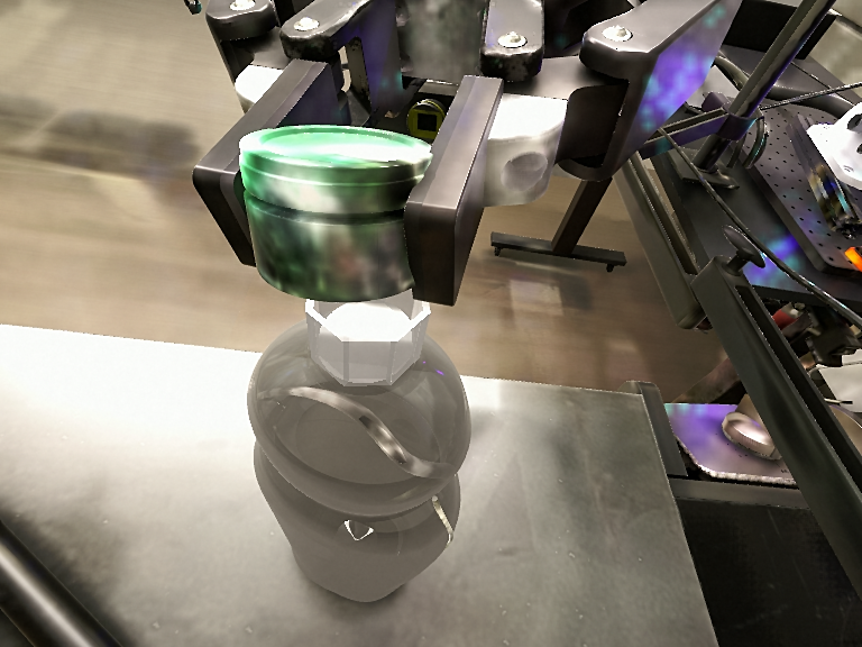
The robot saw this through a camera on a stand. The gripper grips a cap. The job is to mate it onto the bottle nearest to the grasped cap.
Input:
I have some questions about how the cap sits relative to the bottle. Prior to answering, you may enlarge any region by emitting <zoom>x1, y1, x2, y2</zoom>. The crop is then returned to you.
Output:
<zoom>180, 60, 470, 350</zoom>
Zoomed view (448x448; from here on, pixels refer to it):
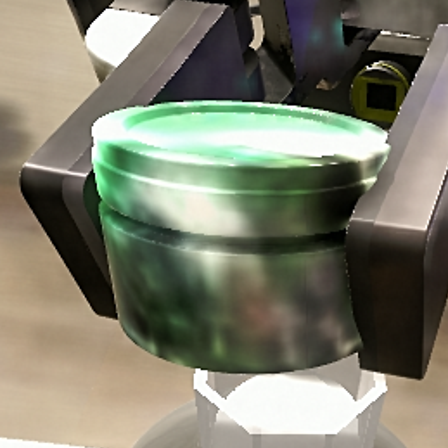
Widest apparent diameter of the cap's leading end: 267 px
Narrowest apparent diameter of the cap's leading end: 117 px

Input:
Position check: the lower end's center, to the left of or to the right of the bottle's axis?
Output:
Left

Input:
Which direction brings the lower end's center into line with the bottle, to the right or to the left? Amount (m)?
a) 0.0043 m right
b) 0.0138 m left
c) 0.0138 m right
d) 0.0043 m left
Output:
a
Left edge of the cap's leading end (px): (120, 306)

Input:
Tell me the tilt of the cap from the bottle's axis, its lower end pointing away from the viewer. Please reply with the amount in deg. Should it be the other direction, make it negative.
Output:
-19

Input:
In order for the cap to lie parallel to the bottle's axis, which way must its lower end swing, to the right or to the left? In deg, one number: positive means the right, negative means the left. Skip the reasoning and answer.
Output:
-2

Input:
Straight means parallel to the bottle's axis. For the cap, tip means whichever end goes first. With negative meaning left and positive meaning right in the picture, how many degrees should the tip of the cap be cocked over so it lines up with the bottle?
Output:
-2°

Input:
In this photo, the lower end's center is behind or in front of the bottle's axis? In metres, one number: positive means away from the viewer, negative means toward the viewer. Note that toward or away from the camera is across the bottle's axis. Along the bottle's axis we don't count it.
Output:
0.0005
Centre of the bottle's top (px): (292, 358)
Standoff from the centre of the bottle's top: 0.0081 m
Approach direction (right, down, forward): [-0.15, 0.61, 0.78]
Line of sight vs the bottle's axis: 42°
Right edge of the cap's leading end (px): (386, 310)
